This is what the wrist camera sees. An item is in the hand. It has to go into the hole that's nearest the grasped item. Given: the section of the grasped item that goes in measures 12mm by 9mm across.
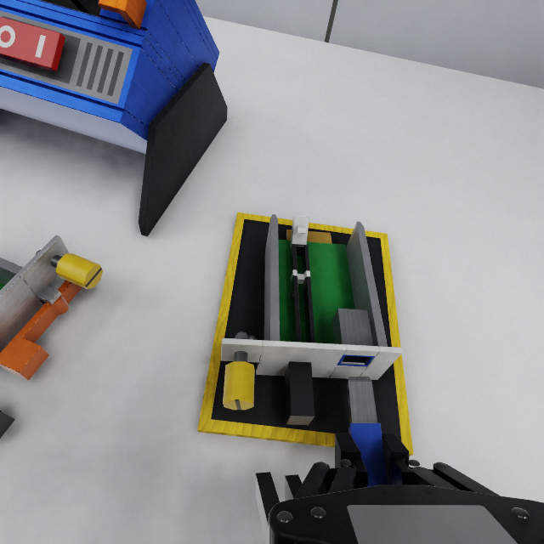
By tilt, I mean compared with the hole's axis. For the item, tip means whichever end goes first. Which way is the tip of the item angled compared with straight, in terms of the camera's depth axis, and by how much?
Toward the camera, 3°
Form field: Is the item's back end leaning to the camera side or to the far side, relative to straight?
The back end leans 3° to the far side.
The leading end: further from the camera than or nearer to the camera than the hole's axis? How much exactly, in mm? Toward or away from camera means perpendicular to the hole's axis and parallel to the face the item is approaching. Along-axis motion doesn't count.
Further, 0.4 mm
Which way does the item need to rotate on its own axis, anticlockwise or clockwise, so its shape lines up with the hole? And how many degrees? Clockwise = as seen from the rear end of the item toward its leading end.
Clockwise, 13°
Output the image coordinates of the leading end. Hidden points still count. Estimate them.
(358, 378)
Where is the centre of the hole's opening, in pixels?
(355, 361)
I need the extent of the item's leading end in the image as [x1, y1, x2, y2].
[347, 375, 370, 381]
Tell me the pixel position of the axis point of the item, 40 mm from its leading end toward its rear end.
(368, 464)
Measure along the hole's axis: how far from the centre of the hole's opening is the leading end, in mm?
9.4 mm
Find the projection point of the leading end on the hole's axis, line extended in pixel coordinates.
(358, 378)
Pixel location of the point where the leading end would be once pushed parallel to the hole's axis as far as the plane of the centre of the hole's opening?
(356, 361)
